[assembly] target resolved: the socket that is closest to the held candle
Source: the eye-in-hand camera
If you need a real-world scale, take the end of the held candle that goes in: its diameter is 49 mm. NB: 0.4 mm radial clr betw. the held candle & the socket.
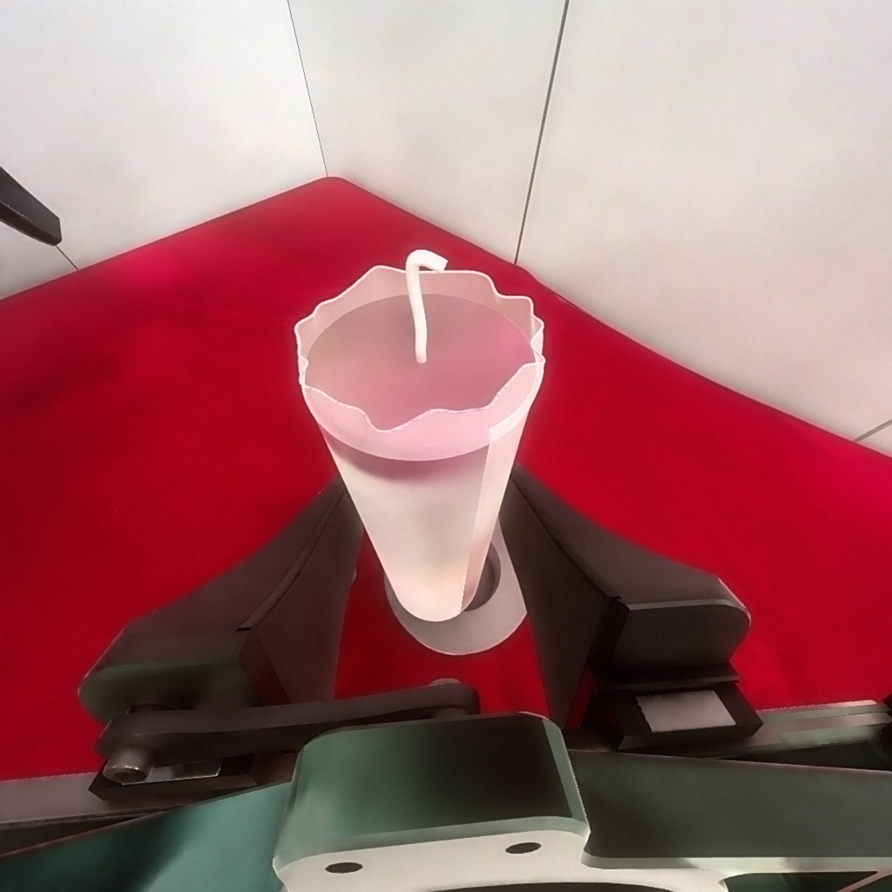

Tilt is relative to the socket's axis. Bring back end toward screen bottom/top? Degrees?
Toward screen bottom, 5°
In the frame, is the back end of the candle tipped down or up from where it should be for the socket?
up
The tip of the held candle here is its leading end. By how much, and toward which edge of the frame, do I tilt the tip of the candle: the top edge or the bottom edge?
5° toward the top edge
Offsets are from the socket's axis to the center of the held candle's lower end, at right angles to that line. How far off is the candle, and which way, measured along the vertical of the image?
7 mm toward the bottom
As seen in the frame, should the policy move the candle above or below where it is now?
Above
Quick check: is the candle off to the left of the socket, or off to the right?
It's off to the left.
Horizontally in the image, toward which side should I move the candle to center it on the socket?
The right.
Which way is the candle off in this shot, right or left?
It's off to the left.
